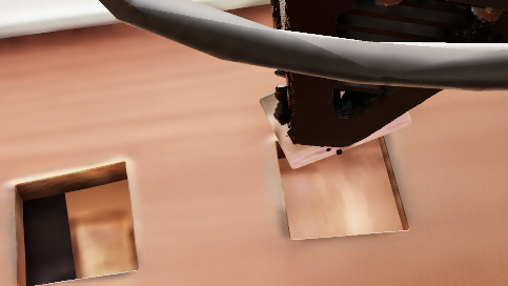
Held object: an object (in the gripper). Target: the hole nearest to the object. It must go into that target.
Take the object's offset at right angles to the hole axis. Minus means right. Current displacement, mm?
-0.7 mm

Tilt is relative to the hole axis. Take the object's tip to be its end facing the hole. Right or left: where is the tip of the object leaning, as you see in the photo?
right

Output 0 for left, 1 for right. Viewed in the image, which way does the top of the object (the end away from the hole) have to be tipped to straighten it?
1
